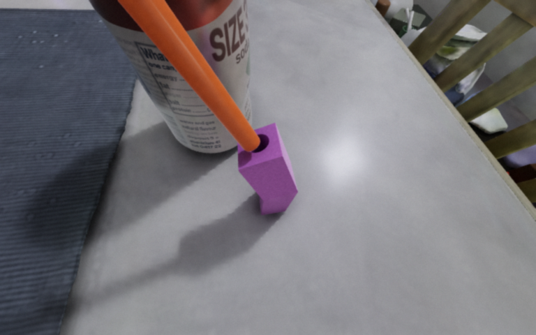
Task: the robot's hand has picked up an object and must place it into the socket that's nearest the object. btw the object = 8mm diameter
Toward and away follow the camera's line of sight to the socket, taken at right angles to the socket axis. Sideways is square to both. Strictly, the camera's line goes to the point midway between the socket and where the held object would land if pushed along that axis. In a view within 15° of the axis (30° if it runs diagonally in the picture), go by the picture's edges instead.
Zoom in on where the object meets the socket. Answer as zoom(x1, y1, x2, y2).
zoom(180, 80, 280, 180)
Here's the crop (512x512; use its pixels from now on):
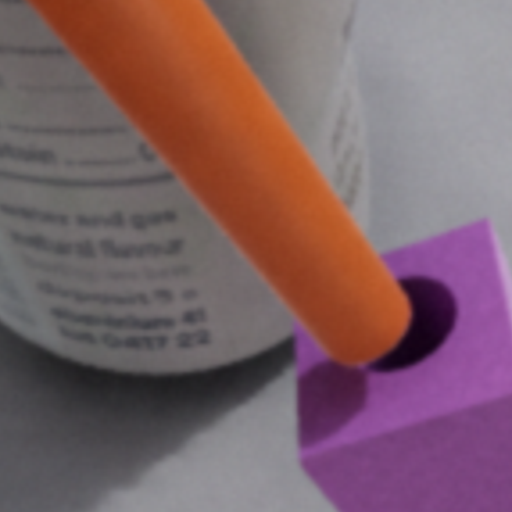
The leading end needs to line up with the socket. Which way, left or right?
Right
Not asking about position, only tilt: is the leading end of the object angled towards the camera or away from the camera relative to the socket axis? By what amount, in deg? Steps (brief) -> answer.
If it were straight, the object would be seen about 48° from end-on
It's seen about 51° from end-on
Its back end leans 51 - 48 = 3° away from the camera, so its leading end points towards the camera
=> Towards, 3 degrees
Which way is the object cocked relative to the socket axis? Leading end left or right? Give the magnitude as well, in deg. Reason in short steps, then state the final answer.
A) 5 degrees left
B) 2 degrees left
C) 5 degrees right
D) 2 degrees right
Leading end at (367, 327)
20 mm back along its center line: (221, 136)
If it were straight, that would be at (248, 128)
The difference has a component of 27.7 px left
At about 15.47 px/mm, that's 27.7 / 15.47 = 1.8 mm
Its back end leans asin(1.8 / 20) = 5° that way, so its leading end points right
=> C
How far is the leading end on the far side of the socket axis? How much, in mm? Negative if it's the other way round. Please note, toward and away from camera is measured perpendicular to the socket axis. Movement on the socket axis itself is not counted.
-2.9
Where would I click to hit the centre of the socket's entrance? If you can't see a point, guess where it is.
(398, 323)
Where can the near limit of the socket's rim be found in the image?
(421, 361)
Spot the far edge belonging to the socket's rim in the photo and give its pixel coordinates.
(377, 287)
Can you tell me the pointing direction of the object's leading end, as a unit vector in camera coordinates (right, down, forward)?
[0.41, 0.53, 0.75]
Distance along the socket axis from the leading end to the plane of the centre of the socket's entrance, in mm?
4.0 mm
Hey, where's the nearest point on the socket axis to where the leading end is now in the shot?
(381, 291)
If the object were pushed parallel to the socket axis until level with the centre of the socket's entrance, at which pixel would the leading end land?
(386, 357)
